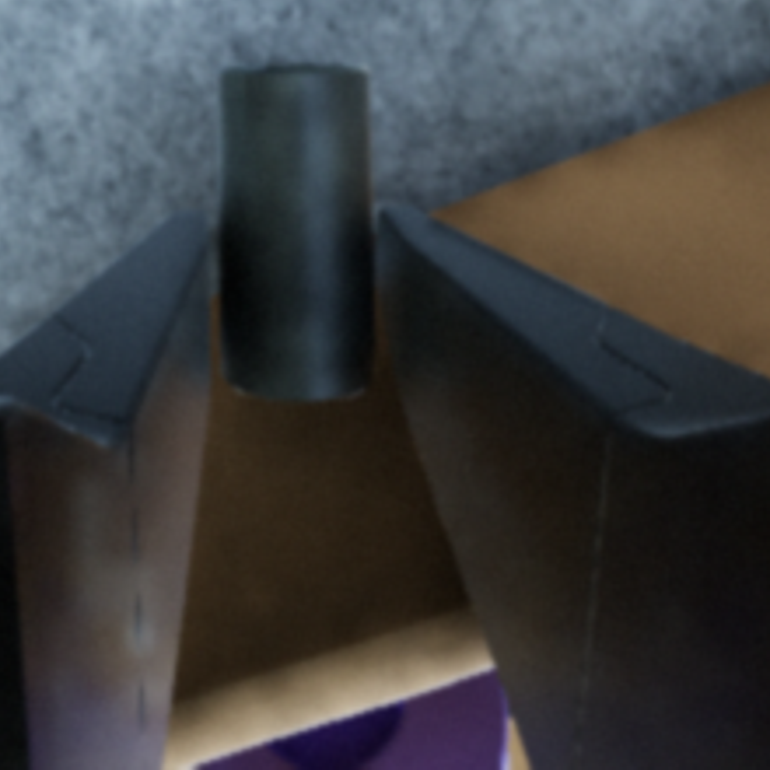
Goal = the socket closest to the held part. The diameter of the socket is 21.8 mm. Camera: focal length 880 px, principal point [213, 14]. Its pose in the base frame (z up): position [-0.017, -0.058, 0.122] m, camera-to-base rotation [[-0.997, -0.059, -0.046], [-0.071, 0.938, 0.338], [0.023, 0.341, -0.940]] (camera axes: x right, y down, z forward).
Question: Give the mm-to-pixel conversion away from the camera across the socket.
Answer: 7.7

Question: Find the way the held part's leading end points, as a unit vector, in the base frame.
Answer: [-0.07, 0.92, 0.38]

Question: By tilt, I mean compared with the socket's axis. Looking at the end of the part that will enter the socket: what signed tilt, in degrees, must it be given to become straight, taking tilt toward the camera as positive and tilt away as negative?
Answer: -22°

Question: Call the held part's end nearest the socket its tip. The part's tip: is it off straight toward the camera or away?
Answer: Toward, by 22°.

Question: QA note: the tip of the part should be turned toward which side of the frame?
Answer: Right

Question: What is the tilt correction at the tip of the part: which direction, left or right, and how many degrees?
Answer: Right, 5°

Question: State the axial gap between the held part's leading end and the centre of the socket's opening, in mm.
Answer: 53 mm

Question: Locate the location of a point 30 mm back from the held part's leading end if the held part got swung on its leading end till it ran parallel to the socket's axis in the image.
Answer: [275, 148]

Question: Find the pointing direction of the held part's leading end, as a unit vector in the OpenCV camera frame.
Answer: [0.01, 1.00, -0.04]

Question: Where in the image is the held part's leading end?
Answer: [297, 375]

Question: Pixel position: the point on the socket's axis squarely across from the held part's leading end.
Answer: [292, 374]

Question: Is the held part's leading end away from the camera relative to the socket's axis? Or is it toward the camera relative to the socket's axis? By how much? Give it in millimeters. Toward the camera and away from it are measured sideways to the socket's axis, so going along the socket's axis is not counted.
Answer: 0 mm

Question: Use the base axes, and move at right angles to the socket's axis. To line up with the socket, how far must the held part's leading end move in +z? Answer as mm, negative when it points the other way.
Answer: 0

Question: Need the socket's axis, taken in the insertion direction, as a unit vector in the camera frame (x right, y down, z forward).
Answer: [0.11, 0.93, 0.34]

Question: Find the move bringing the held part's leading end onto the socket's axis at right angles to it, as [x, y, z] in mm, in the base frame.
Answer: [0.5, 0.1, -0.3]

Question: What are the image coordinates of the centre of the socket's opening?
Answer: [323, 680]

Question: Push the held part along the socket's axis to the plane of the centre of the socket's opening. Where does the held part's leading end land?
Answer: [327, 683]

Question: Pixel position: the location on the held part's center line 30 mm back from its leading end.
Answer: [293, 116]

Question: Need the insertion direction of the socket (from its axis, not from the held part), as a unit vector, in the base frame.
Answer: [-0.18, 0.98, 0.00]
